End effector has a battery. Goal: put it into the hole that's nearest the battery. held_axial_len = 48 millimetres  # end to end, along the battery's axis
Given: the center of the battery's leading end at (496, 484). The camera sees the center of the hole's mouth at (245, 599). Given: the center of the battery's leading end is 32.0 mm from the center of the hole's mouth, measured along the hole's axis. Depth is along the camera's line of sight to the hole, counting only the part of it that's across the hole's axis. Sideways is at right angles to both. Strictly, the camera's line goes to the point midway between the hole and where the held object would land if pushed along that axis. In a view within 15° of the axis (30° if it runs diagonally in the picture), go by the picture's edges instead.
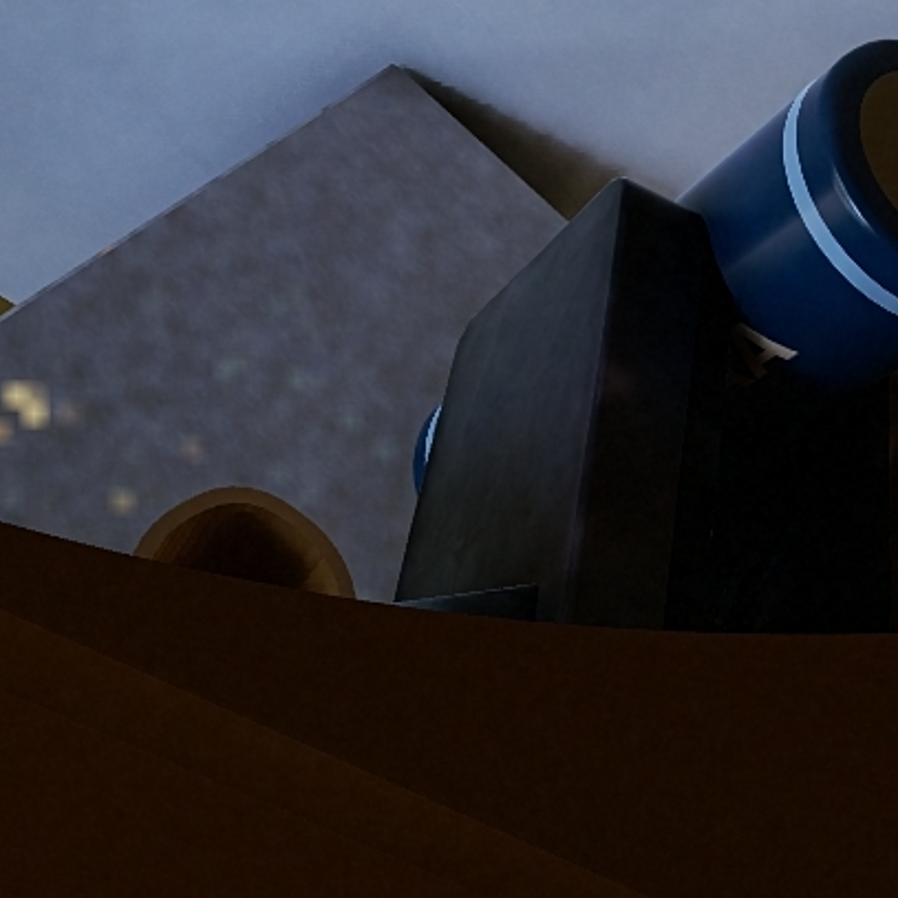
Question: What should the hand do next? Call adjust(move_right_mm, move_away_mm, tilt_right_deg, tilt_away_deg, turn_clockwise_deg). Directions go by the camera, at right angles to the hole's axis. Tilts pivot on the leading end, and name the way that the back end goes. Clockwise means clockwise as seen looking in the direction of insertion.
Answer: adjust(-9.5, -0.5, -6, 5, 0)

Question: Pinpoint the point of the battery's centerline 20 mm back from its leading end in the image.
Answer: (643, 373)

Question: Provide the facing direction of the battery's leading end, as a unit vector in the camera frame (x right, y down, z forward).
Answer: [-0.49, 0.49, 0.72]

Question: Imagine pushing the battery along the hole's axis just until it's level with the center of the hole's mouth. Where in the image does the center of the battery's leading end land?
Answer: (336, 668)
